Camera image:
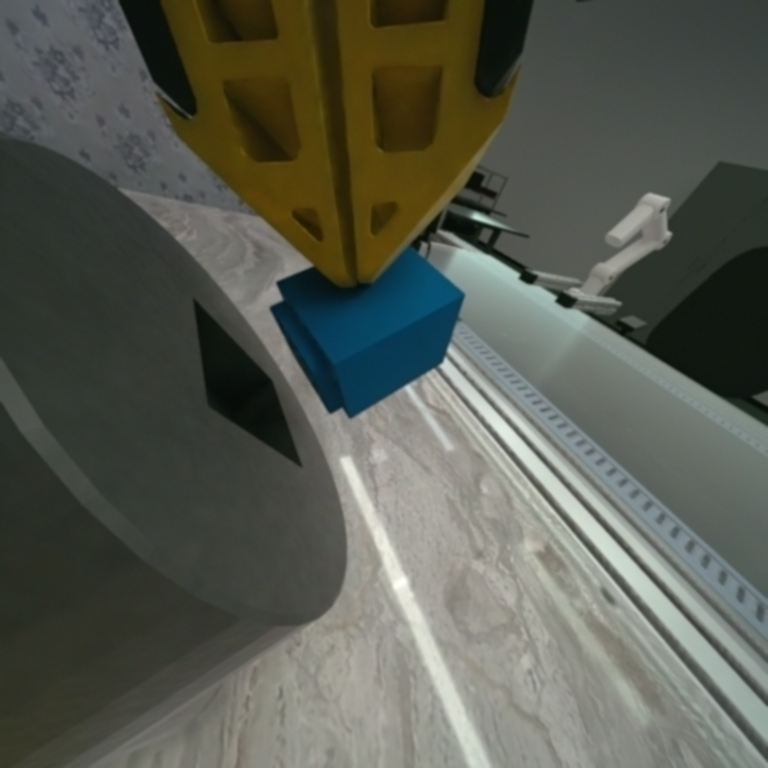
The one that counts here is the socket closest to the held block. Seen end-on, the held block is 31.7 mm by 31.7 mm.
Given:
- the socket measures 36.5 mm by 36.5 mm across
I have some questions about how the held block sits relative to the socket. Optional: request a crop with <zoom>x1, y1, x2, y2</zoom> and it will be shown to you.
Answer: <zoom>80, 160, 520, 600</zoom>
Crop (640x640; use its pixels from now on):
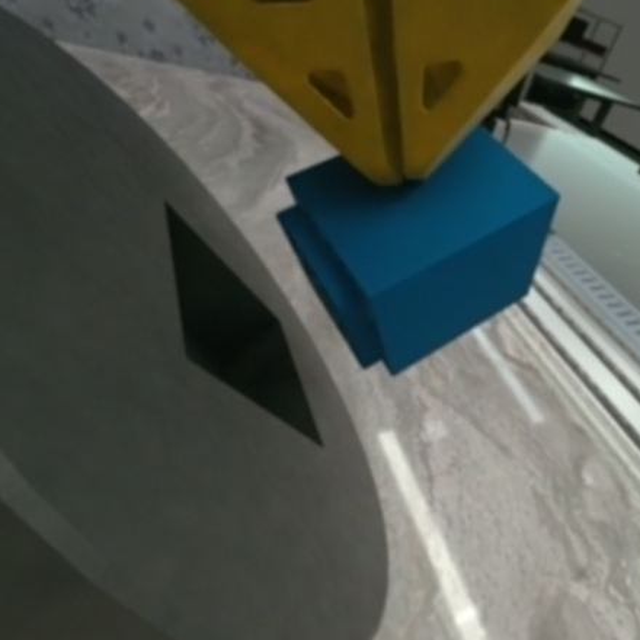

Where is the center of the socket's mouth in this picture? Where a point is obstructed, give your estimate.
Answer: (249, 332)

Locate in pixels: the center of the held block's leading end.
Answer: (321, 297)

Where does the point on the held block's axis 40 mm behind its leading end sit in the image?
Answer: (485, 213)

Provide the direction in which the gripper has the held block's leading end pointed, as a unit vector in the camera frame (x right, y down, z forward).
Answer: [-0.83, 0.49, -0.27]

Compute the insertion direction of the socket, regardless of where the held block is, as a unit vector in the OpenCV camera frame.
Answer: [-0.86, 0.49, -0.12]

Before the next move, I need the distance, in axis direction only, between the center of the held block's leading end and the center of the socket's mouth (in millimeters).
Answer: 13.5 mm

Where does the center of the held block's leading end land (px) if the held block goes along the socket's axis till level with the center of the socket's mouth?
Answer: (258, 331)

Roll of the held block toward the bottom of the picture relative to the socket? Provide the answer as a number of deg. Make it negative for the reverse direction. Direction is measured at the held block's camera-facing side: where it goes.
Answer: +9

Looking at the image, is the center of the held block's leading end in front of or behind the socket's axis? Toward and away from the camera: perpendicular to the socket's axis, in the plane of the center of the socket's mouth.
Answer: Behind

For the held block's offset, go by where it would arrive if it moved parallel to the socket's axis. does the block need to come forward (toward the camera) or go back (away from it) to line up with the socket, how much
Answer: forward, 5.0 mm

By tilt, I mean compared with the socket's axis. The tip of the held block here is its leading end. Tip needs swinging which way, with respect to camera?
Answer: Away from the camera.

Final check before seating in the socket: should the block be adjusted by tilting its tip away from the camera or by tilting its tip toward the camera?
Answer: It should be adjusted by tilting its tip 9° away from the camera.
